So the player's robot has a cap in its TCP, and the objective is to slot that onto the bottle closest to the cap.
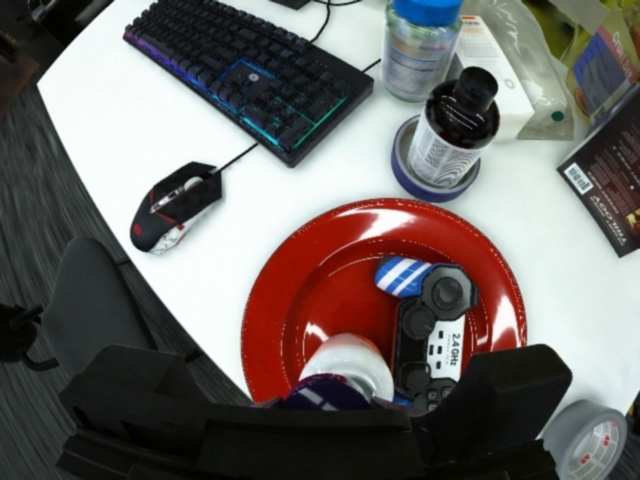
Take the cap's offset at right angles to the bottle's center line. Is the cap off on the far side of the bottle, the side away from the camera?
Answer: Yes
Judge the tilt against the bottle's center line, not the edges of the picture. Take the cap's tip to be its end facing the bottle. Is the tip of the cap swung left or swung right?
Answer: It's swung left.
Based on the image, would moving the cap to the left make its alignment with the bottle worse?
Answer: Yes
